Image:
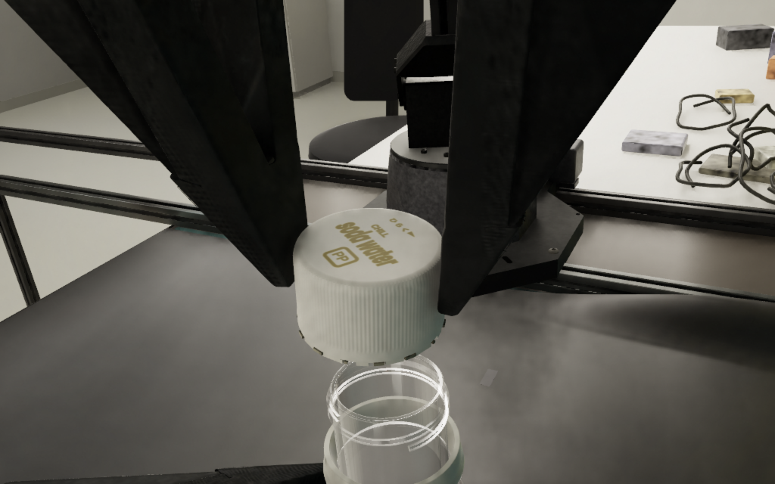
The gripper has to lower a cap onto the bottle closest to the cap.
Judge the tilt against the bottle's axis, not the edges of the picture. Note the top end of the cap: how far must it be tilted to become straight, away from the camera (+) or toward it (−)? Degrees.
5.9°
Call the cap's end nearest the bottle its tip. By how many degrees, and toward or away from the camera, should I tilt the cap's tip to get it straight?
5.9 degrees, toward the camera.
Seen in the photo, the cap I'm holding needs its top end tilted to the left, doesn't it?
Yes
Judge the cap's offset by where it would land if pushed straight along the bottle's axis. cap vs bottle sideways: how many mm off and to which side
1.9 mm, left
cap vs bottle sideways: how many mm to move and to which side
1.9 mm, right
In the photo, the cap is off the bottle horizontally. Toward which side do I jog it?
The right side
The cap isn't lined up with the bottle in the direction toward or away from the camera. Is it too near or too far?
Too far
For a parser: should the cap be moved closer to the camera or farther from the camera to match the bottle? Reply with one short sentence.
It should be moved closer to the camera.
